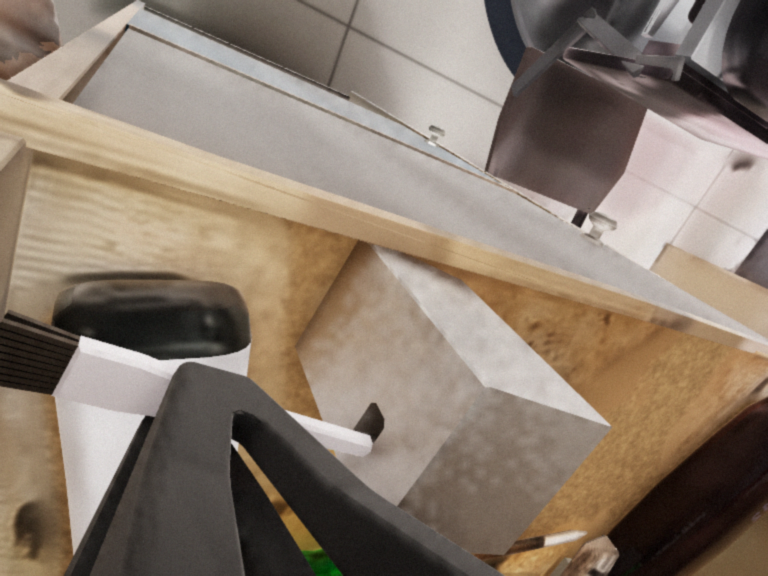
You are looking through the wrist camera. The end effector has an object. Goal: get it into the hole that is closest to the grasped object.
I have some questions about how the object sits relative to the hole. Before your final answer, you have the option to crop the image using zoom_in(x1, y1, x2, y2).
zoom_in(260, 396, 440, 576)
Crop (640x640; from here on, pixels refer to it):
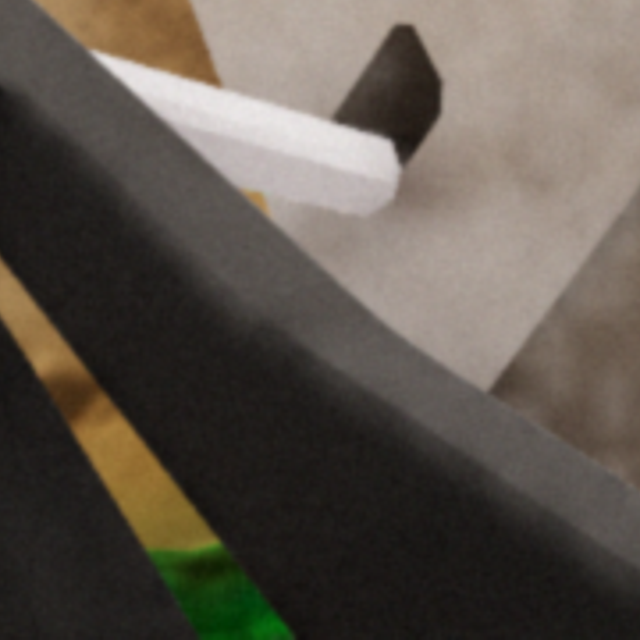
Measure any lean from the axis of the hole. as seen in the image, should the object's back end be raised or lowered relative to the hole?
it should be lowered.
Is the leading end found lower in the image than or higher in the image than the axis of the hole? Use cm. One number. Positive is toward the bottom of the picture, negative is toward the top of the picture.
+0.39
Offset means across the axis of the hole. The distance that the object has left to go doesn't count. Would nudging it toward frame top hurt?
No
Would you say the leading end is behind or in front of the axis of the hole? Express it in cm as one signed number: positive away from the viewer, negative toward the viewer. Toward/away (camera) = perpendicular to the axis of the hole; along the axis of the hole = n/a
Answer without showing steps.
-0.20
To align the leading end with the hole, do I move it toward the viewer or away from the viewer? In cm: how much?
Away, 0.20 cm
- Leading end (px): [389, 181]
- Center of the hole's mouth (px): [384, 116]
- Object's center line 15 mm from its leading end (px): [191, 129]
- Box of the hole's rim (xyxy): [322, 9, 451, 227]
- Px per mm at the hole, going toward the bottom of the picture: 15.9
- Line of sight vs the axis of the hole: 54.5°
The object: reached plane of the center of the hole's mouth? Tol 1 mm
Yes
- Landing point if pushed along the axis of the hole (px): [389, 182]
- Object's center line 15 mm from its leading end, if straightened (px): [188, 142]
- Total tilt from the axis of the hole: 2.9°
